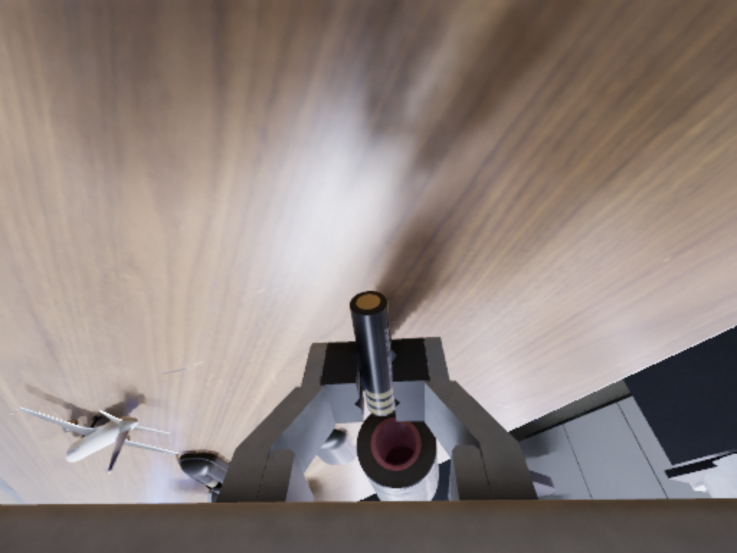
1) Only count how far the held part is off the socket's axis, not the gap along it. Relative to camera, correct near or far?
Near

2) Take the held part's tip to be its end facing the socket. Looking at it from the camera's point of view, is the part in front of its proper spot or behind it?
behind

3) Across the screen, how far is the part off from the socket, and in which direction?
0.8 mm to the left

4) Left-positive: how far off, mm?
0.8 mm

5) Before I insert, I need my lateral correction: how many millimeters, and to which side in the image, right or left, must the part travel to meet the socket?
0.8 mm, right

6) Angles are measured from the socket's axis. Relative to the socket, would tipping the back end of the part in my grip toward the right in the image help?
No

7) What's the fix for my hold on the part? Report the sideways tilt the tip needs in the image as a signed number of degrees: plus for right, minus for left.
5.6°

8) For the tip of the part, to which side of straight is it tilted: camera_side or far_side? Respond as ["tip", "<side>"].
["tip", "camera_side"]

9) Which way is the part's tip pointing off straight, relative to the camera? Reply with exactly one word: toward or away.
toward
